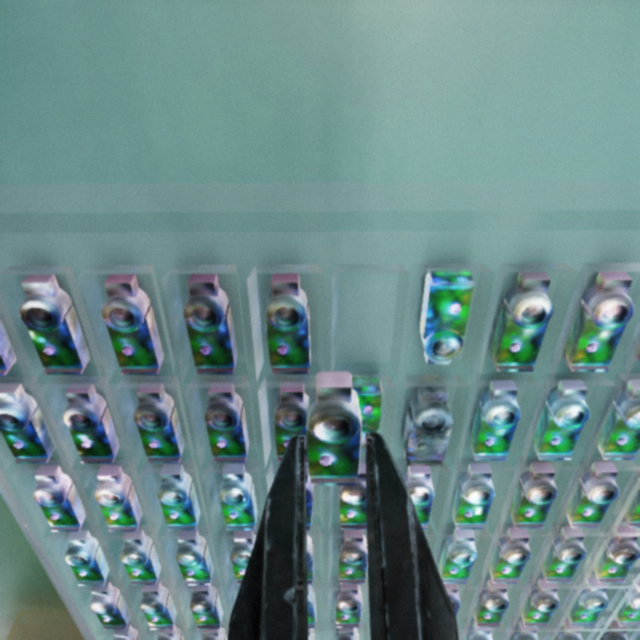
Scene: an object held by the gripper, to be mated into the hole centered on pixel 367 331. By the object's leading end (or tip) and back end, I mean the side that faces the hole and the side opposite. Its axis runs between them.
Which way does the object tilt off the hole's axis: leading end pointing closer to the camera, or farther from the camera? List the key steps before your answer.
Leading end at (333, 418)
10 mm back along its center line: (334, 451)
If it were straight, that would be at (334, 450)
The difference has a component of 1.1 px farther from the camera
At about 2.87 px/mm, that's 1.1 / 2.87 = 0.4 mm
Its back end leans asin(0.4 / 10) = 2° that way, so its leading end points closer to the camera
=> closer
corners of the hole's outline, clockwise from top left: (332, 273), (410, 272), (397, 381), (330, 382)
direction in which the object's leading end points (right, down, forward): [-0.01, -0.62, 0.79]
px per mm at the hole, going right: 3.3
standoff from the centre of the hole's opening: 35.2 mm
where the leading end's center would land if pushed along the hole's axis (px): (330, 331)
